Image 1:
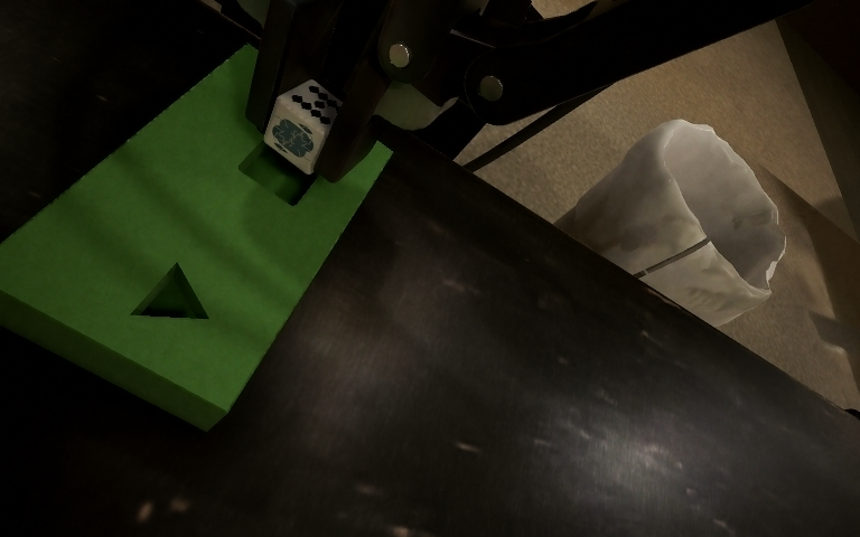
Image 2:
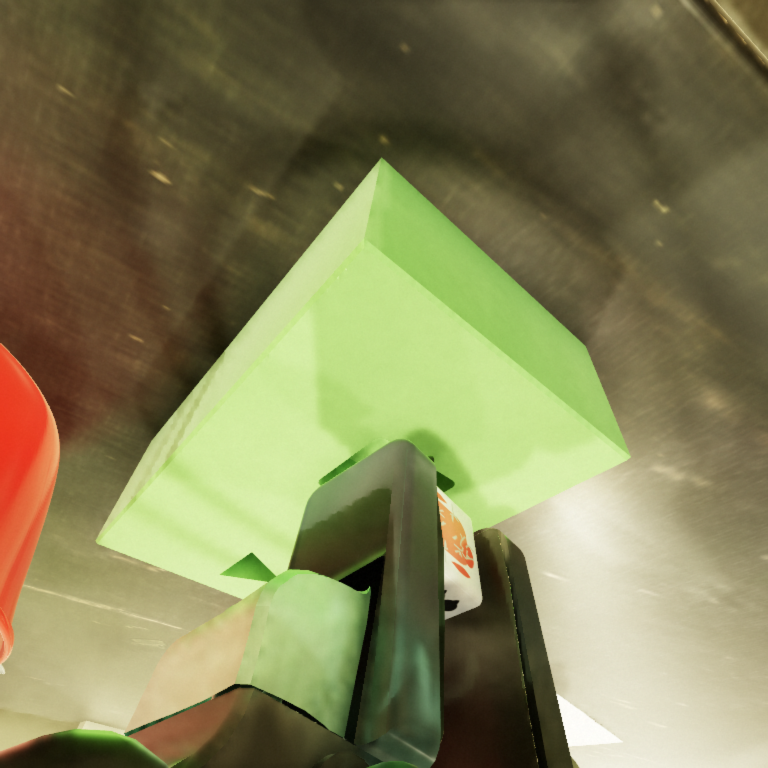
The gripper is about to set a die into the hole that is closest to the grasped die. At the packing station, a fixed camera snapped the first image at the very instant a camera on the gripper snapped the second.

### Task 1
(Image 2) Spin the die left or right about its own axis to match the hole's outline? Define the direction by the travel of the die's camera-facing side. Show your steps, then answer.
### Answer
Across its leading end, its midline runs from (370, 530) to (445, 489)
Matched to the hole, that would run from (375, 533) to (440, 485)
So it's rolled about 9° right
So: left
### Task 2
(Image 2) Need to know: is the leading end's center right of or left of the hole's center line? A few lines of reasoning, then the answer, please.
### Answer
Leading end at (406, 510), hole at (385, 483)
Gap along the axis ≈ 7.0 mm
Pushed straight in, it lands at (407, 476)
Its miss has a component of 21.6 px right
Scale that way ≈ 5.57 px/mm
Offset = 21.6 / 5.57 = 3.9 mm
So: right
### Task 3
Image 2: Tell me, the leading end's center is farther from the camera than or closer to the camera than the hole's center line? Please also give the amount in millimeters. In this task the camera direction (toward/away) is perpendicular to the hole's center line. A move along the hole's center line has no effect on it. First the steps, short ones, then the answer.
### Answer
Image 2: leading end at (406, 510), hole at (385, 483)
Image 1: leading end at (301, 148), hole at (282, 168)
Let g be the gap along the axis, d the offset away from image 2's camera, and s the offset to the right in image 2
s ≈ 3.9 mm
In image 2 it looks 4.2 mm out along the axis: 0.81 g + 0.59 d - 0.02 s = 4.2
In image 1 it looks 7.5 mm out along the axis: 0.62 g - 0.69 d + 0.38 s = 7.5
Solving: g = 7.0 mm, d = -2.4 mm
So: 2.4 mm closer
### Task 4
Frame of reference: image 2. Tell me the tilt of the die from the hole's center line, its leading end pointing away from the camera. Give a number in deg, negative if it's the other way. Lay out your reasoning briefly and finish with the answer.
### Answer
Leading end at (406, 510)
10 mm back along its center line: (405, 562)
If it were straight, that would be at (404, 568)
The difference has a component of 5.2 px closer to the camera
At about 3.26 px/mm, that's 5.2 / 3.26 = 1.6 mm
Its tail end leans asin(1.6 / 10) = 9° that way, so its leading end points farther from the camera
So: 9
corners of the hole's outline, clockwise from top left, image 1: (271, 130), (324, 168), (294, 207), (235, 168)
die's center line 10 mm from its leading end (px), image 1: (312, 121)
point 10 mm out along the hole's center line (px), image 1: (292, 147)
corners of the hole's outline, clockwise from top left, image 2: (315, 482), (379, 435), (458, 484), (391, 523)
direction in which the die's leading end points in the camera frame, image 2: [0.05, -0.54, 0.84]
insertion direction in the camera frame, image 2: [0.06, -0.67, 0.74]
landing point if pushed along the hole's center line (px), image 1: (294, 162)
